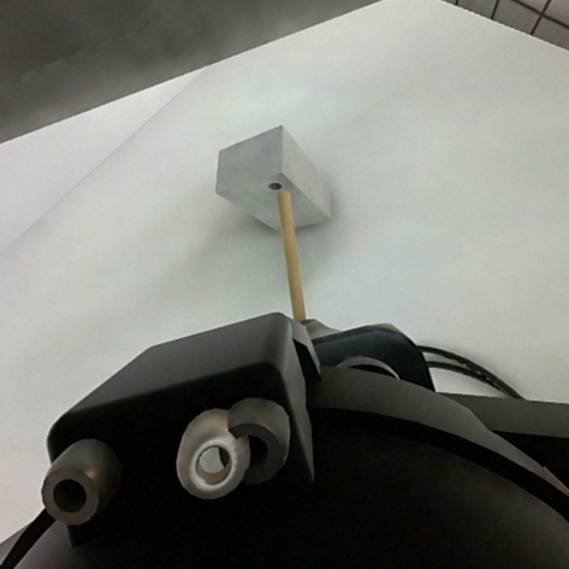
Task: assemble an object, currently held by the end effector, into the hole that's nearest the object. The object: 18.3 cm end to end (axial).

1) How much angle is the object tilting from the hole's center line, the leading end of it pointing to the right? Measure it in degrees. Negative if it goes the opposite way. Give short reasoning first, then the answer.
Leading end at [282, 193]
50 mm back along its center line: [295, 288]
If it were straight, that would be at [282, 289]
The difference has a component of 12.8 px to the right
At about 2.15 px/mm, that's 12.8 / 2.15 = 6.0 mm
Its tail end leans asin(6.0 / 50) = 7° that way, so its leading end points to the left
=> -7

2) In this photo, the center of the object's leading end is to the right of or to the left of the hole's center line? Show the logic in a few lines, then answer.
Leading end at [282, 193], hole at [275, 186]
Gap along the axis ≈ 6.9 mm
Pushed straight in, it lands at [282, 182]
Its miss has a component of 7.3 px to the right
Scale that way ≈ 1.86 px/mm
Offset = 7.3 / 1.86 = 3.9 mm
=> right

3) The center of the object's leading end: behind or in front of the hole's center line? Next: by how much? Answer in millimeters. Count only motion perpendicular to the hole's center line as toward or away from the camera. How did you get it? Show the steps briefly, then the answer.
Leading end at [282, 193], hole at [275, 186]
Gap along the axis ≈ 6.9 mm
Pushed straight in, it lands at [282, 182]
Its miss has a component of 4.3 px toward the viewer
Scale that way ≈ 0.96 px/mm
Offset = 4.3 / 0.96 = 4.5 mm
=> 4.5 mm in front

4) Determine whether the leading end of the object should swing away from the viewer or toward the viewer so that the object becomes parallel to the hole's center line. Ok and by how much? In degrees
1° toward

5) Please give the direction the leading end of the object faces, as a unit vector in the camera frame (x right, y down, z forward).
[-0.12, -0.93, 0.34]

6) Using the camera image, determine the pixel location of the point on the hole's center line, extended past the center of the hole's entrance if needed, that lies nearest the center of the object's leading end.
[275, 197]
